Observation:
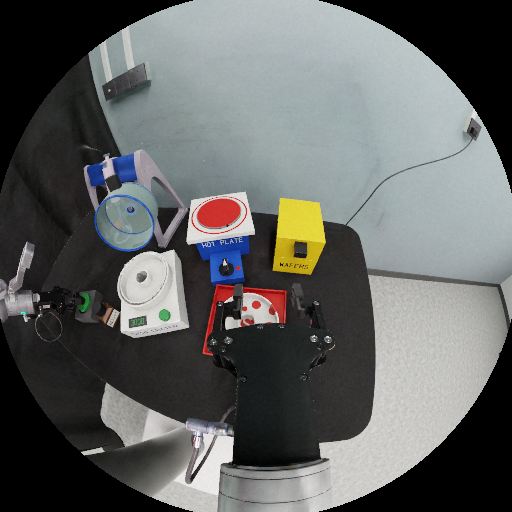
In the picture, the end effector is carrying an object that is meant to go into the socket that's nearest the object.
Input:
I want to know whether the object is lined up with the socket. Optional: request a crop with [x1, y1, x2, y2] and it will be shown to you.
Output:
[40, 260, 140, 360]
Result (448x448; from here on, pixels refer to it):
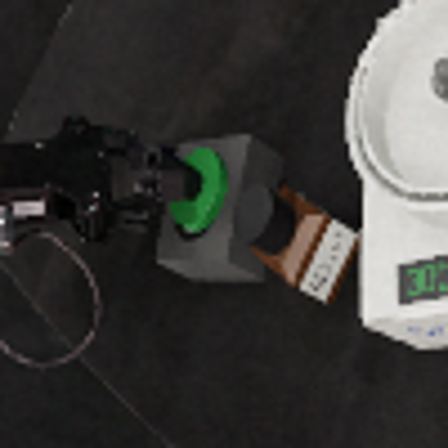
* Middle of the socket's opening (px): (197, 199)
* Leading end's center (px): (202, 191)
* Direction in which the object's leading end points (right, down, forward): [0.01, 0.56, 0.83]
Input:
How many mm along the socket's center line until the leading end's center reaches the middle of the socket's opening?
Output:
Can't tell exactly from this far: about 0 to 36 mm. A closer look would help.
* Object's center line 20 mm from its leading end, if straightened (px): (181, 178)
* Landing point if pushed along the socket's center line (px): (206, 194)
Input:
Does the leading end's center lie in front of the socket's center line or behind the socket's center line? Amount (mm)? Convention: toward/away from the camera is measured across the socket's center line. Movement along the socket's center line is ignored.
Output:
Can't tell exactly from this view: probably between 18.0 mm in front and 4.0 mm behind. I'd look again from closer, or from another side.
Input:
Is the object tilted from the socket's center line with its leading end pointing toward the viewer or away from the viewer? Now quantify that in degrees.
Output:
0°
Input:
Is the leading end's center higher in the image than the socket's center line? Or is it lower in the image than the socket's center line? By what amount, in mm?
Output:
Hard to tell from this view: probably between 8.0 mm higher and 5.0 mm lower. A closer look or another angle would help.
